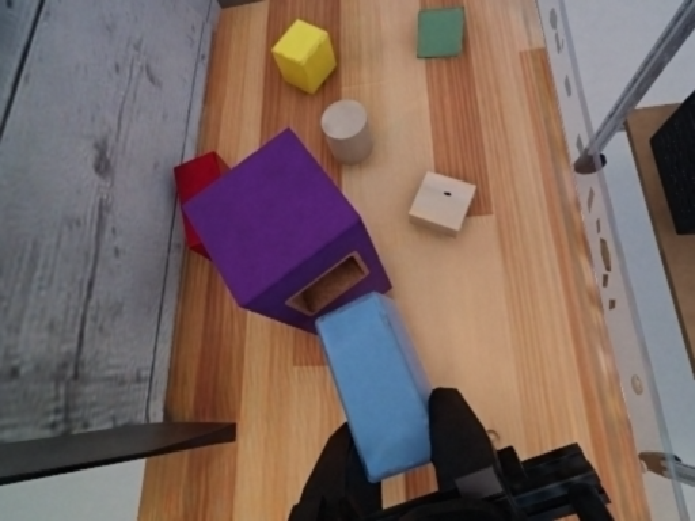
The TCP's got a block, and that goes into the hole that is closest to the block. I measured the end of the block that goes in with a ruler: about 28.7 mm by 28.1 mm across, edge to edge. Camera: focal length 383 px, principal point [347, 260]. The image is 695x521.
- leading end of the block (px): [355, 308]
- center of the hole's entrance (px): [331, 286]
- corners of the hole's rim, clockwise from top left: [289, 300], [352, 254], [365, 274], [313, 313]
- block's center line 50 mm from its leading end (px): [404, 432]
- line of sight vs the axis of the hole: 71°
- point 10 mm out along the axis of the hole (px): [344, 305]
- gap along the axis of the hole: 12.7 mm
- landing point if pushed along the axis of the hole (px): [338, 285]
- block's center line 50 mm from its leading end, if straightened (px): [431, 417]
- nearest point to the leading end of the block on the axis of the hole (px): [348, 311]

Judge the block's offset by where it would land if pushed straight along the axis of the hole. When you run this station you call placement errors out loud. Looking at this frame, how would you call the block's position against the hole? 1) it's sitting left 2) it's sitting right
2

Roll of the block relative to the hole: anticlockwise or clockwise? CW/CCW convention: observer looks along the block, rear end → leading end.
anticlockwise

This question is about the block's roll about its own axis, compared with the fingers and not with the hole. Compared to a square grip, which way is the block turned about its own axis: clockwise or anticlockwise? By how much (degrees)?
anticlockwise, 1°

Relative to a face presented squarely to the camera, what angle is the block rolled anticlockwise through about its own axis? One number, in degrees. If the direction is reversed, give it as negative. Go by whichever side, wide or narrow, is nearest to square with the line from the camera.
17

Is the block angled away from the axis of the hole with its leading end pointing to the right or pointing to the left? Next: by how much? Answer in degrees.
right, 13°

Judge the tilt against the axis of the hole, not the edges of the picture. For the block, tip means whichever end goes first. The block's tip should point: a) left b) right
a
